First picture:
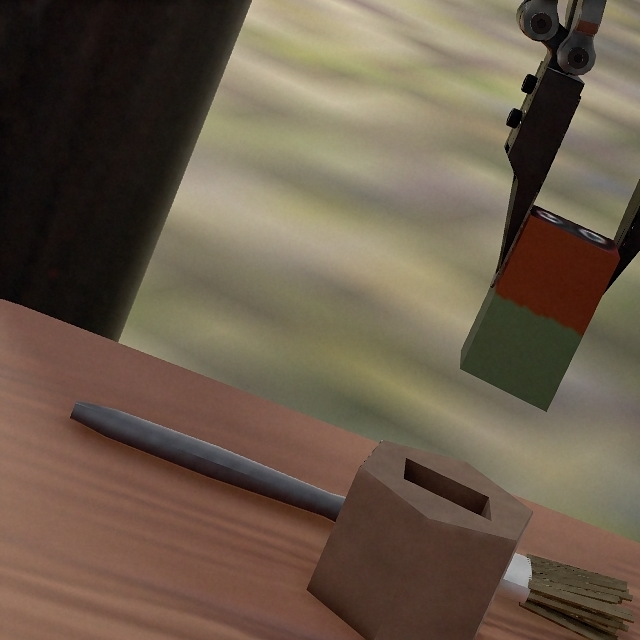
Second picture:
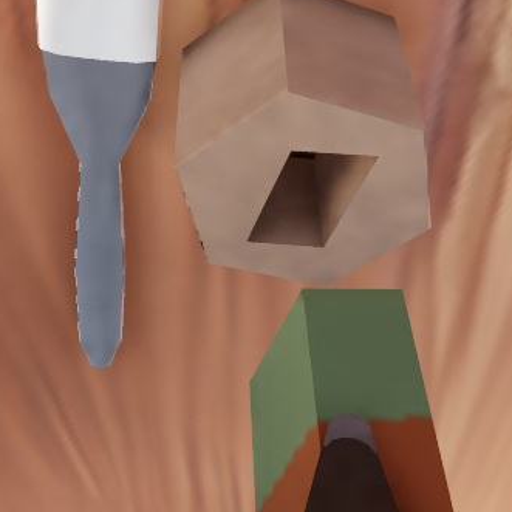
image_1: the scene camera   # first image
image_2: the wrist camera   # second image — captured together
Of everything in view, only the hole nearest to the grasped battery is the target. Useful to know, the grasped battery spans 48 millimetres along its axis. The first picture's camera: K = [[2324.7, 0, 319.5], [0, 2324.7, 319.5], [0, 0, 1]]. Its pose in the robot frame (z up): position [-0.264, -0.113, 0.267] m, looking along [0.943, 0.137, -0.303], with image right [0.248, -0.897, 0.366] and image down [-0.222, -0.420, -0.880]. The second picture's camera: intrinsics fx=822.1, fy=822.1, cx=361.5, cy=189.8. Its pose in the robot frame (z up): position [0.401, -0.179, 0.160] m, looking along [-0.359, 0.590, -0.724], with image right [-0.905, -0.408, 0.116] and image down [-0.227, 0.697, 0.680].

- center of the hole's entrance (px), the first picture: (448, 489)
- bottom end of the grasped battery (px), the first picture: (503, 380)
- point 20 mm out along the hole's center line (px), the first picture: (475, 427)
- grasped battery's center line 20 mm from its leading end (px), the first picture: (532, 317)
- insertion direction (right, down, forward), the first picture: [-0.37, 0.88, 0.30]
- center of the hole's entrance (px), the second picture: (310, 200)
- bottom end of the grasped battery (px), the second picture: (322, 336)
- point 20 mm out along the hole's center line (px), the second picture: (318, 275)
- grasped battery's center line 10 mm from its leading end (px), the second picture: (329, 387)
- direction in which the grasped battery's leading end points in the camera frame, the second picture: [-0.13, -0.67, 0.73]
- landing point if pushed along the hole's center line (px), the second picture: (308, 193)
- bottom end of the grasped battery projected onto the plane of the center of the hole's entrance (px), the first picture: (454, 490)

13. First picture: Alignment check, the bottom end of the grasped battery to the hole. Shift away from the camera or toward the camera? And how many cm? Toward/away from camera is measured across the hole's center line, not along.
toward, 0.10 cm

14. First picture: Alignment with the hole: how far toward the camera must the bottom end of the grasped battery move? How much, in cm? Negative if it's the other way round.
0.10

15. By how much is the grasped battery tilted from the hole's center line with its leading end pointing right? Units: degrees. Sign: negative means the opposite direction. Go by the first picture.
-1

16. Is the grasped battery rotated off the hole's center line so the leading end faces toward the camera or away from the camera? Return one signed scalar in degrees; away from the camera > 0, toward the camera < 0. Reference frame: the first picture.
1

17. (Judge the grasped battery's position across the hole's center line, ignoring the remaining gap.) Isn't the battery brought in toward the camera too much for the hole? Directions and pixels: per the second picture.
Yes

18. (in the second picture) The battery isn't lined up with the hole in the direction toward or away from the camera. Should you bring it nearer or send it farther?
Farther
